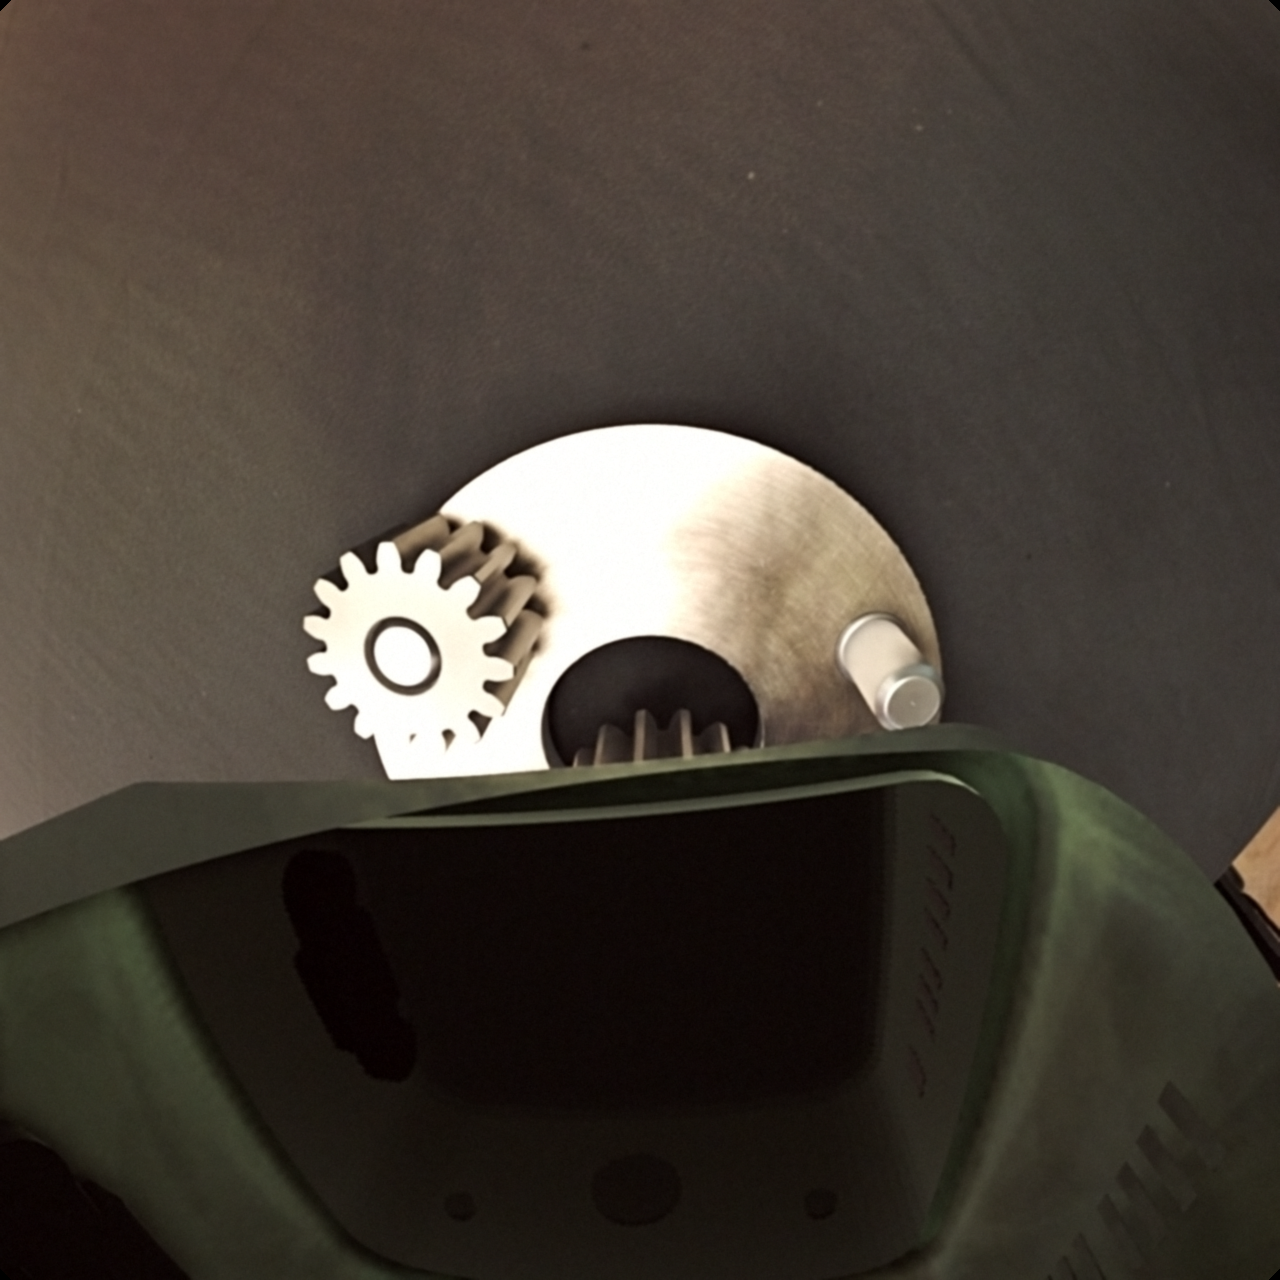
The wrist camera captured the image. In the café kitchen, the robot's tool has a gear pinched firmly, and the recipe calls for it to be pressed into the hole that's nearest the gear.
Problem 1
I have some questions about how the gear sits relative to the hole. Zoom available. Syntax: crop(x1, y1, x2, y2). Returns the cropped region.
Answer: crop(420, 540, 890, 1010)
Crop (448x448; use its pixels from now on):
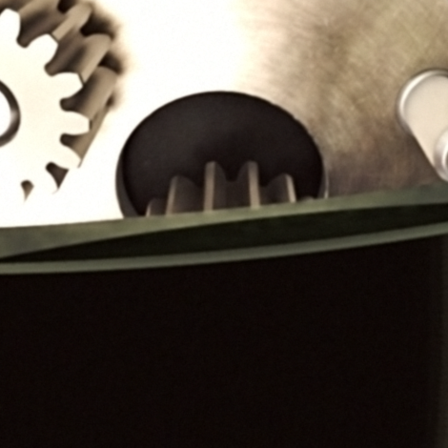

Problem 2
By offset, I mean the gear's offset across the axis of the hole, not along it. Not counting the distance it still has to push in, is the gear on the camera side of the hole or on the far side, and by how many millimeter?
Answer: On the far side, 8.5 mm.

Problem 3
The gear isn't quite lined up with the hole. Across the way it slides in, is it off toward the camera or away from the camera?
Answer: away

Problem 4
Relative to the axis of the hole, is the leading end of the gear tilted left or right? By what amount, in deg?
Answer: 1° left
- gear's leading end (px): (232, 239)
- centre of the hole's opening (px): (220, 190)
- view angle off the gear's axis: 36°
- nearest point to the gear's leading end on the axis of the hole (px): (219, 208)
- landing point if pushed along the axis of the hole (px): (232, 220)
